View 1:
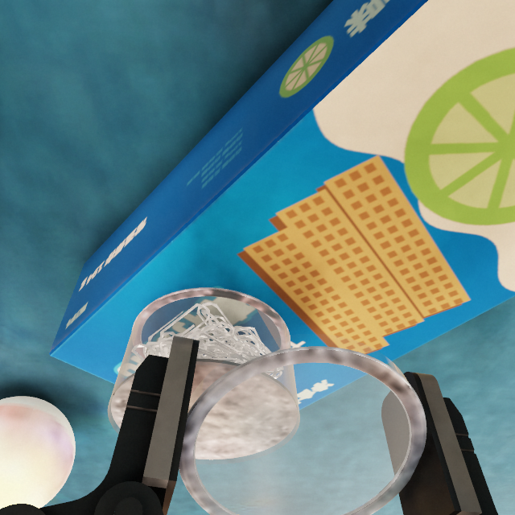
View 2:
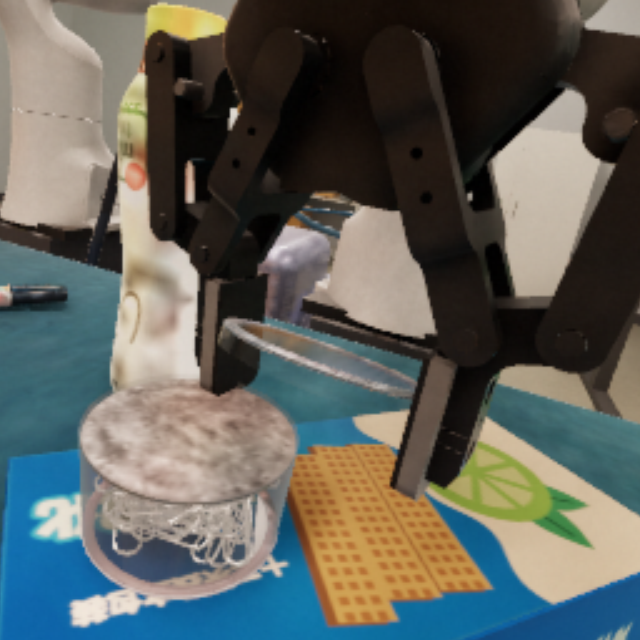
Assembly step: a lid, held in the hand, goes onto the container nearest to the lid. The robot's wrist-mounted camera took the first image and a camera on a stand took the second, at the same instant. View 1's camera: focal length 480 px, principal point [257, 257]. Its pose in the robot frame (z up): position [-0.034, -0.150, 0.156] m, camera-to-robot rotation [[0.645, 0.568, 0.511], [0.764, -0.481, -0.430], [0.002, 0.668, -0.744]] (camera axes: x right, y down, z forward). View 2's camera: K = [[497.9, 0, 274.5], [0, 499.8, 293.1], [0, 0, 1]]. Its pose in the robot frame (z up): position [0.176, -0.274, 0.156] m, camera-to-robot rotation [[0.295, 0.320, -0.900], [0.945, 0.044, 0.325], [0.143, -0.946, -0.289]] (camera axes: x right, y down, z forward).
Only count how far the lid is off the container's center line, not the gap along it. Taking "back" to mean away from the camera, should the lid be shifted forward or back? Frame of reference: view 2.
forward

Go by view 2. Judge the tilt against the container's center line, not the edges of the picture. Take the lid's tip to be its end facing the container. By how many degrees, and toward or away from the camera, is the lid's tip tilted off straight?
15 degrees, toward the camera.

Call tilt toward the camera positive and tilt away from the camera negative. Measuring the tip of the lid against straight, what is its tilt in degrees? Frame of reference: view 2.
+15°

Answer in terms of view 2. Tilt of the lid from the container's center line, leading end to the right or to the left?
Left

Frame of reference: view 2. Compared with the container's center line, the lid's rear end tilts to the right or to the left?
Right

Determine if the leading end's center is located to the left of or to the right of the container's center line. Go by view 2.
Right

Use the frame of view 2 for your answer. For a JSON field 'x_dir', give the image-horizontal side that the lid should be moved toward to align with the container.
left
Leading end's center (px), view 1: [300, 434]
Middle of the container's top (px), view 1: [205, 417]
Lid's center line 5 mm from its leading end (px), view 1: [303, 449]
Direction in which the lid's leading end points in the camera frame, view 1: [-0.08, -0.41, 0.91]
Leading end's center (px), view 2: [319, 374]
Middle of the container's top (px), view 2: [192, 428]
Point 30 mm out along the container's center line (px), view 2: [204, 326]
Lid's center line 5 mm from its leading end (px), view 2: [324, 357]
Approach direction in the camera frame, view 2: [-0.14, 0.95, 0.29]
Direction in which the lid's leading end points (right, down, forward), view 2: [-0.33, 0.95, 0.03]
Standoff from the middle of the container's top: 1.68 cm
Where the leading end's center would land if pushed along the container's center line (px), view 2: [309, 426]
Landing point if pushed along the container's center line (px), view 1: [295, 377]
